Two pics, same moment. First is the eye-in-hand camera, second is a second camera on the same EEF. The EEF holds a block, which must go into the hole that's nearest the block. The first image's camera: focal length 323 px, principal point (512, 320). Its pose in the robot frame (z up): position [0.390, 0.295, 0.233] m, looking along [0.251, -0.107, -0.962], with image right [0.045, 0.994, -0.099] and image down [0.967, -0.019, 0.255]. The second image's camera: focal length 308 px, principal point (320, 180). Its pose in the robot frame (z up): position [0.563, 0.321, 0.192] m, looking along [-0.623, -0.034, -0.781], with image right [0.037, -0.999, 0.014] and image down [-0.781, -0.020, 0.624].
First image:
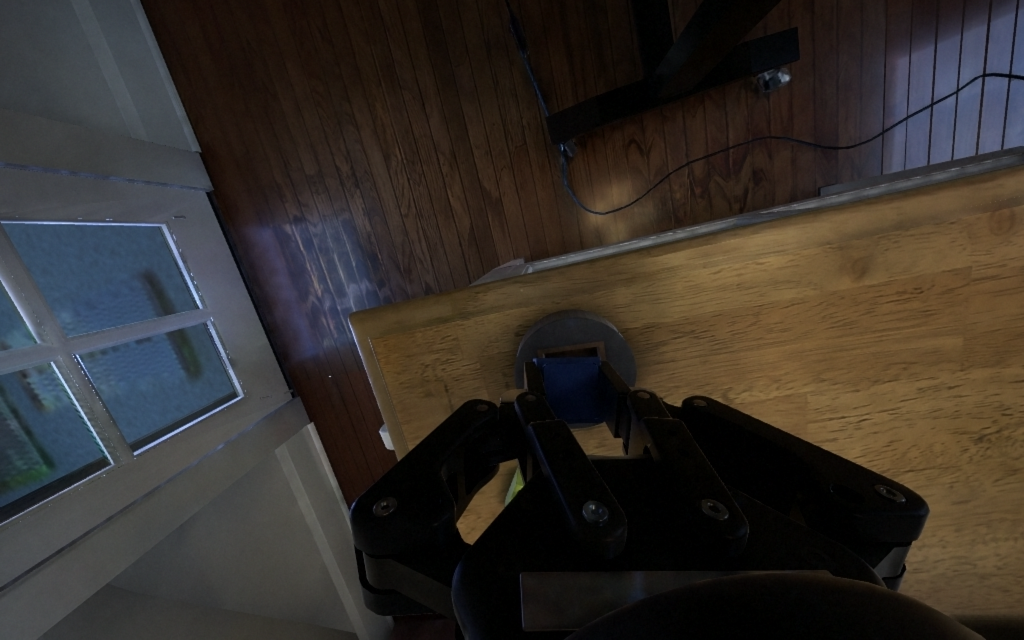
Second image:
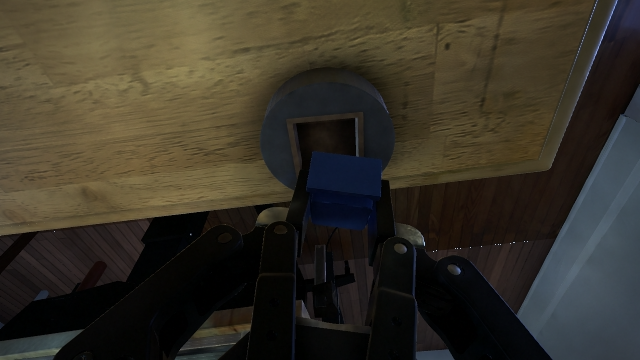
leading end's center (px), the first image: (562, 386)
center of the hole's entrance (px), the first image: (574, 376)
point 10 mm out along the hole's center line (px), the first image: (575, 383)
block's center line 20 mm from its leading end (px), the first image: (570, 390)
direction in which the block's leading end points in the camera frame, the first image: [-0.02, 0.12, 0.99]
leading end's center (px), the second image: (344, 173)
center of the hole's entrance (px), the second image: (327, 148)
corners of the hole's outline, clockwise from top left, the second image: (292, 123), (357, 117), (358, 170), (301, 174)
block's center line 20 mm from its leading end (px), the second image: (340, 209)
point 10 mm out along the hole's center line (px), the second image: (328, 158)
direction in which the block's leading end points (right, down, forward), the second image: [0.13, -0.86, 0.50]
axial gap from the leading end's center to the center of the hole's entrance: 19 mm
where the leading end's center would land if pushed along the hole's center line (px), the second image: (341, 151)
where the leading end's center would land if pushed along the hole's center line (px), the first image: (561, 372)
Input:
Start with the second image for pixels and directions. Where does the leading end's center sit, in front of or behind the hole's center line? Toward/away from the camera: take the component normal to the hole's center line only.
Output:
behind
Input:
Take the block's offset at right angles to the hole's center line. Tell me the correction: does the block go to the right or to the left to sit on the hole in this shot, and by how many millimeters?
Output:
To the left, 7 millimeters
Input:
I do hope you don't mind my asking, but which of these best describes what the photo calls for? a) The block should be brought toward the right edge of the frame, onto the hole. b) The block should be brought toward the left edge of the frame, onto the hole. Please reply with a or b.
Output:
b
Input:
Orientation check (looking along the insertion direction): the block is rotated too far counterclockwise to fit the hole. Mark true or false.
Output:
False
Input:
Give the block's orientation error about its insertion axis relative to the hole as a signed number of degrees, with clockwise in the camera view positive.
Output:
8°
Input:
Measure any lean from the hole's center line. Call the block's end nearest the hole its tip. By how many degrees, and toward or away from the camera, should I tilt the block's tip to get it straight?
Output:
20 degrees, away from the camera.
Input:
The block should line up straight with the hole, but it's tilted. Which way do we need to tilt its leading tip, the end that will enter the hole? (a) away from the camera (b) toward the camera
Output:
a
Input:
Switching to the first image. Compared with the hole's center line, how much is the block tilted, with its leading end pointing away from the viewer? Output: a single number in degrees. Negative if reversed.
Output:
20
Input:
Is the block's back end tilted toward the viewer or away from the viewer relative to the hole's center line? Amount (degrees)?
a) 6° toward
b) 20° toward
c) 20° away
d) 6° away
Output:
b
